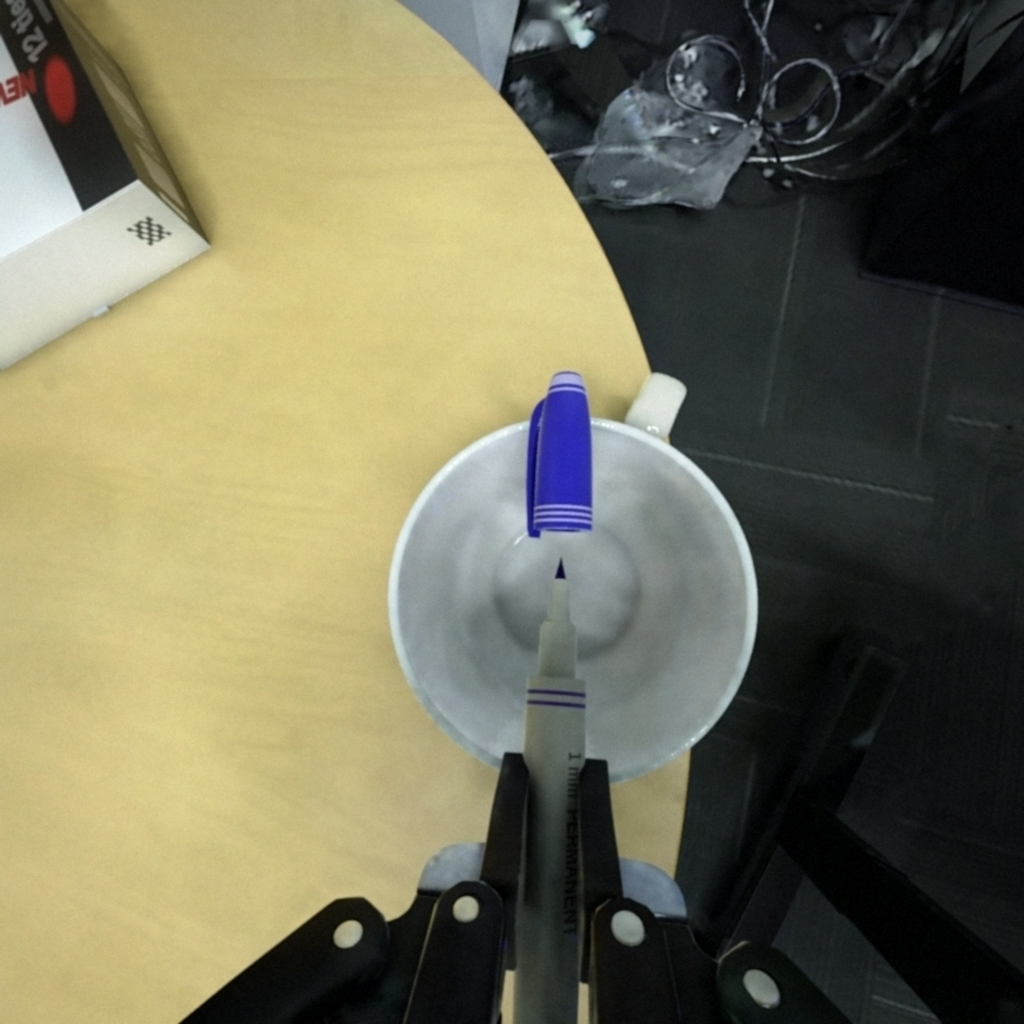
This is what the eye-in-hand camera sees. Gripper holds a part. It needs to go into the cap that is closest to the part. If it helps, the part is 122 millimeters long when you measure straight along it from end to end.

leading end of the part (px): [561, 555]
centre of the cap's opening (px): [562, 530]
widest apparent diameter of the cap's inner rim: 35 px
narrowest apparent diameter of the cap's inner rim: 3 px
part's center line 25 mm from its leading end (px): [558, 641]
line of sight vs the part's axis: 72°
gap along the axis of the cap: 0.79 cm
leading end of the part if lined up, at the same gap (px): [562, 555]
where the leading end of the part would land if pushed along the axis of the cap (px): [561, 528]
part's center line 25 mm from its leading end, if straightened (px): [558, 641]
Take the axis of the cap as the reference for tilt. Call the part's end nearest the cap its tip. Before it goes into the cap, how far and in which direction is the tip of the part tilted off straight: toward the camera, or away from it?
16° away from the camera
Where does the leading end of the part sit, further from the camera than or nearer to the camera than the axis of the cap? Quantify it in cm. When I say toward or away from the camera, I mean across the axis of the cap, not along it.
Hard to tell from this view: somewhere between 1.40 cm nearer and 0.10 cm further. A closer look or another angle would help.
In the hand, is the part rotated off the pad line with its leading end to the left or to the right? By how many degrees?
0°
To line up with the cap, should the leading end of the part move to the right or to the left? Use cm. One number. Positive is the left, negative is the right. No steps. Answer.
-0.03
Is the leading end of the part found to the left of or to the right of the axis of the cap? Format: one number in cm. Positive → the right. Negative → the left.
-0.03
